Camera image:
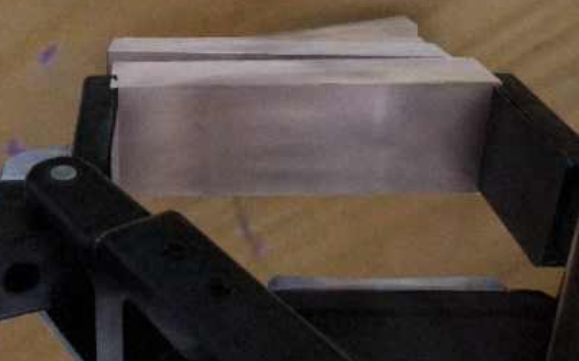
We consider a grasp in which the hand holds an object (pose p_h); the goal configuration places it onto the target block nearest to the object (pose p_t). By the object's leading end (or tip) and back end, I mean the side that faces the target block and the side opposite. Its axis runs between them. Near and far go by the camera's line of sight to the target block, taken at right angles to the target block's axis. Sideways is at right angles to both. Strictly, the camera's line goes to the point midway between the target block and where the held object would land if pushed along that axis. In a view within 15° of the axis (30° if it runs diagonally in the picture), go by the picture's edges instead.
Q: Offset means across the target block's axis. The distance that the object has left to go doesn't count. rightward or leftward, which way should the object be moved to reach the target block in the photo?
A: leftward
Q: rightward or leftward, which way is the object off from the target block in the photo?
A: rightward
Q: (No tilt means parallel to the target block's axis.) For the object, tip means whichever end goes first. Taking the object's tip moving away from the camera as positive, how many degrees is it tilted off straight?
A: -7°
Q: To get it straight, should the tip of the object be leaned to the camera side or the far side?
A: Lean it 7° to the far side.
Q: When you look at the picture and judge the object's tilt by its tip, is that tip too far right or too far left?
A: The tip is too far left.
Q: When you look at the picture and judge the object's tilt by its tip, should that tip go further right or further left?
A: The tip should go further right.
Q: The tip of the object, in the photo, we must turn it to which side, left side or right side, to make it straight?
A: right
